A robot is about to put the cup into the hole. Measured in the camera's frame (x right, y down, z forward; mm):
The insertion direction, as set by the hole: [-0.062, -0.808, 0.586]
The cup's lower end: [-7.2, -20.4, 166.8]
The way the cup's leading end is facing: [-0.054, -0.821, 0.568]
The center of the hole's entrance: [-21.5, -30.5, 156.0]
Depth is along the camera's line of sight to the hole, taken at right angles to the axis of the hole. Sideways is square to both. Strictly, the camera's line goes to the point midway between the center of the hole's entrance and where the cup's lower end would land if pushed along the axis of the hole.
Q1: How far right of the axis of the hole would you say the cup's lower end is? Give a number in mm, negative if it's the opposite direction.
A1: 15.1

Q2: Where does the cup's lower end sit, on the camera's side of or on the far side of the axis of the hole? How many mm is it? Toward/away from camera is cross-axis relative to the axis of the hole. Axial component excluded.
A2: far side, 13.7 mm

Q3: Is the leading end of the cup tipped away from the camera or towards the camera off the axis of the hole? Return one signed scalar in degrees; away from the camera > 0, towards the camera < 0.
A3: -1.3
